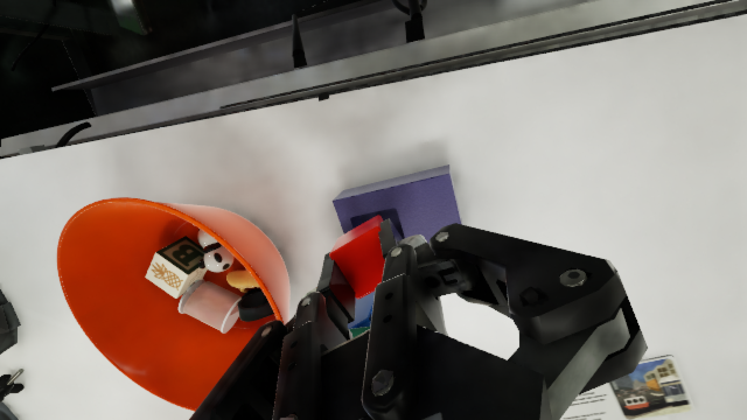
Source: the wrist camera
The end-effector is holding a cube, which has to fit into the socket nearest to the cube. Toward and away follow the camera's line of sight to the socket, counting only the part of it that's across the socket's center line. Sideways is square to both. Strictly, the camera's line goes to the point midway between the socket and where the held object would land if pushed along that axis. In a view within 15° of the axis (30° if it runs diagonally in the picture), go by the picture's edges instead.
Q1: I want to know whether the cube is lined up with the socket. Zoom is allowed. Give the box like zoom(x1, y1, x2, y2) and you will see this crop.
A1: zoom(290, 160, 420, 290)
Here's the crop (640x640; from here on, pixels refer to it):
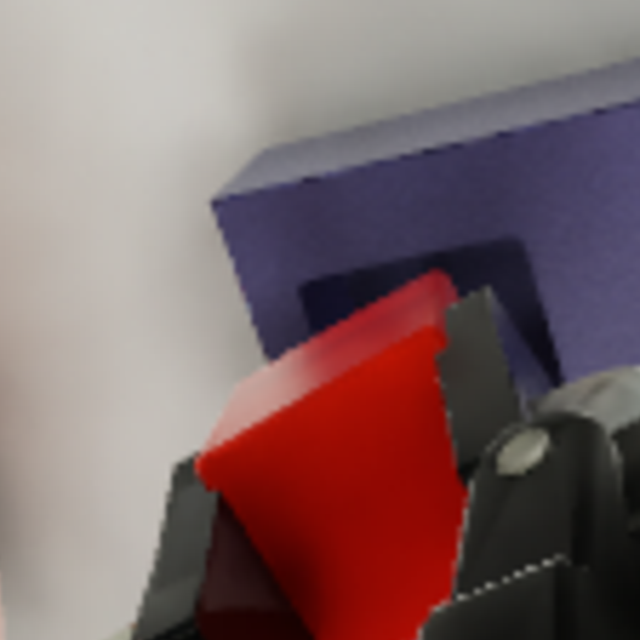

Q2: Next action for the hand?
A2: Swing the cube's rear end 5° left and 13° away from the camera, pivoting on its leading end. Turn it 15° clockwise, as seen from its rear end. Move the cube 1.5 mm right and 1.0 mm toward the camera. Then guide it straight in.

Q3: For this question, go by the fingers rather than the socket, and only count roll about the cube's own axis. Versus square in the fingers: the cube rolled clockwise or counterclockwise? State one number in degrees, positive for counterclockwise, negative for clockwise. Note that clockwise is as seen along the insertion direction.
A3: +1

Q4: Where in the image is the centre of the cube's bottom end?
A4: (396, 425)

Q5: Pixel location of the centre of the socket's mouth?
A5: (439, 365)

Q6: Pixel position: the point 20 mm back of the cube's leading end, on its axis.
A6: (386, 482)

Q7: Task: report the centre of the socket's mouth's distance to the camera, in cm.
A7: 19.8 cm

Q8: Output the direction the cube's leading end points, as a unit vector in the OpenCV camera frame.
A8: [0.04, -0.19, 0.98]

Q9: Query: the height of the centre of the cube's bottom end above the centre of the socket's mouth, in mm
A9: 16.9

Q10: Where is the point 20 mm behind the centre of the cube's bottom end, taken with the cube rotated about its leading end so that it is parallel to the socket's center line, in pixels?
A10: (355, 510)

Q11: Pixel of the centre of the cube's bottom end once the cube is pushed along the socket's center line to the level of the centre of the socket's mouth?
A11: (425, 366)
